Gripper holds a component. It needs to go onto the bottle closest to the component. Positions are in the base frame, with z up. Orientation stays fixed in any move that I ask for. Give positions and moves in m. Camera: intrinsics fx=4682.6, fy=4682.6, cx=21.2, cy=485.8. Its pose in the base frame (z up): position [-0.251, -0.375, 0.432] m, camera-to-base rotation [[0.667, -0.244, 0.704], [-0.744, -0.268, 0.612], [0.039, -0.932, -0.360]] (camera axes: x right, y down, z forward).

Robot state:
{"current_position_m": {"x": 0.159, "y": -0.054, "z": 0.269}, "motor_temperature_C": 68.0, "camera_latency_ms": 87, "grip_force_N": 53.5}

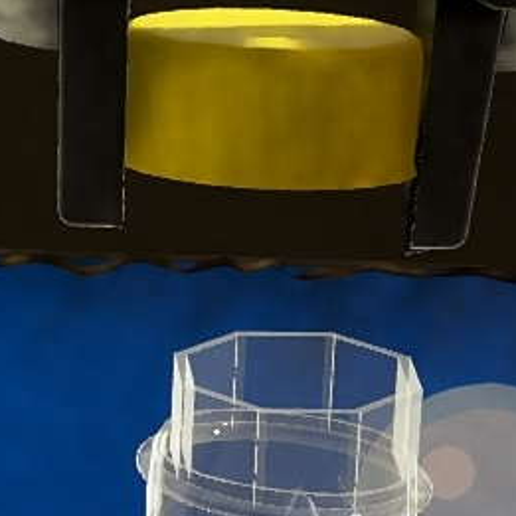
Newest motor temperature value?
68.0 C
